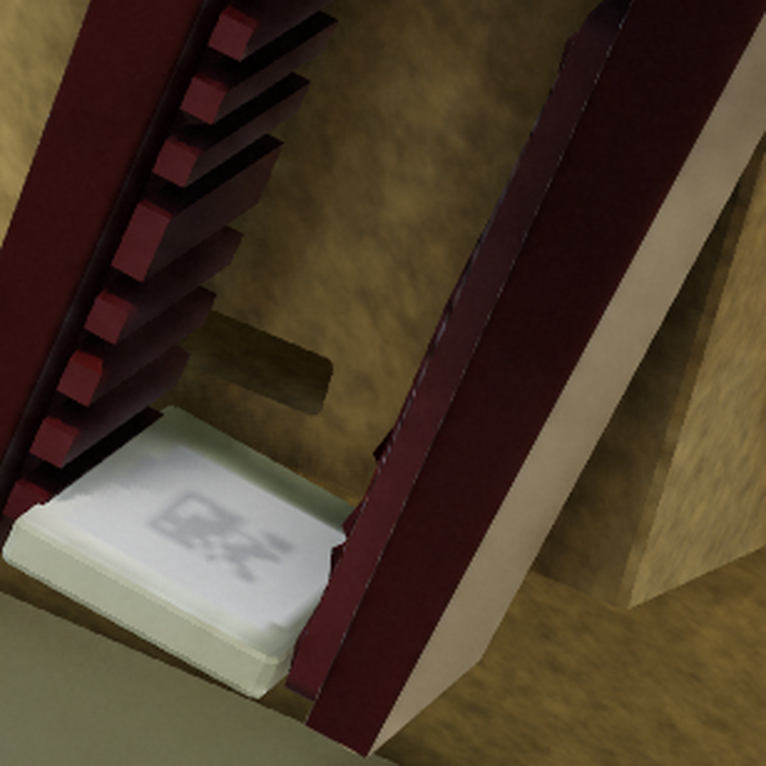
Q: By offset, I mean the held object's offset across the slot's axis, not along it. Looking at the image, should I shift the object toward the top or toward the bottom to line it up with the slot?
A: Shift it toward the top of the image.
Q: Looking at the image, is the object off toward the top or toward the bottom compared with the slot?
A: It's off toward the bottom of the image.
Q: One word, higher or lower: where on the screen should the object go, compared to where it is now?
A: higher
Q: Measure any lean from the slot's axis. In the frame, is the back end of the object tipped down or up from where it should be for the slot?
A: down
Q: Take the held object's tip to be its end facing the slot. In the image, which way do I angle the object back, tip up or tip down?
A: Tip down
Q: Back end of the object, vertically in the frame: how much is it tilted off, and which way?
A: 6°, down
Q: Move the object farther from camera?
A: Yes
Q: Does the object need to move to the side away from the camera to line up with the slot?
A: Yes
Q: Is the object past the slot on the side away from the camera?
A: No
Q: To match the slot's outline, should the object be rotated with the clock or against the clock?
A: against
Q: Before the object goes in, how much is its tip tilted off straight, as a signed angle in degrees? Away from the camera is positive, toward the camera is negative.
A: +4°
